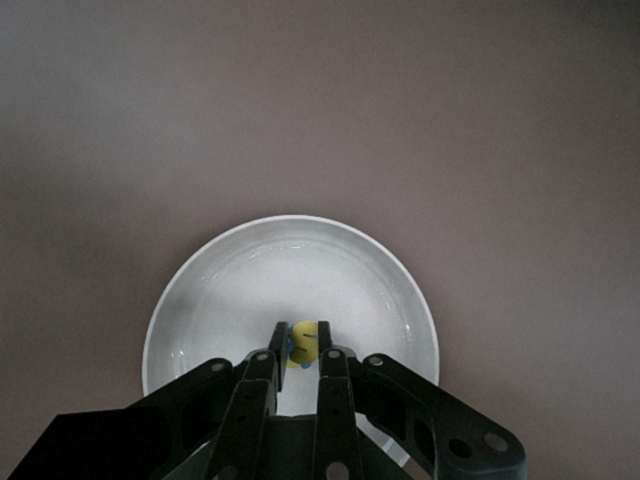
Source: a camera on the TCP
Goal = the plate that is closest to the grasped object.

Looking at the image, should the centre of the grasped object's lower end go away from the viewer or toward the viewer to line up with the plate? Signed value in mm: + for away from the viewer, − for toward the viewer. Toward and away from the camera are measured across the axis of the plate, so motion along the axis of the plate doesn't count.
15.5
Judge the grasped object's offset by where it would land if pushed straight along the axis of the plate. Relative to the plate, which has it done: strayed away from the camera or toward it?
toward
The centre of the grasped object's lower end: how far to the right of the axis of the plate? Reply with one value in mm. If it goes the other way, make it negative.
5.8
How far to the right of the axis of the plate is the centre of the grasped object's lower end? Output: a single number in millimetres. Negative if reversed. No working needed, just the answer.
5.8
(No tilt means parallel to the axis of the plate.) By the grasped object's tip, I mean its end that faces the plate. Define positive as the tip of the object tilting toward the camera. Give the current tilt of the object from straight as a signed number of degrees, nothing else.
-11.2
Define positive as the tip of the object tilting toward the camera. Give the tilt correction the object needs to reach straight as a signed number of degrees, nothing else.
11.2
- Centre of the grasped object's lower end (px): [305, 341]
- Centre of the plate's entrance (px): [293, 360]
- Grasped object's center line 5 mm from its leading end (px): [305, 341]
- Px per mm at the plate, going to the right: 1.5
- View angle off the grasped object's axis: 6.5°
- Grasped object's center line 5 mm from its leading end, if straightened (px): [305, 343]
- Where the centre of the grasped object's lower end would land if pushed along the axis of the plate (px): [306, 338]
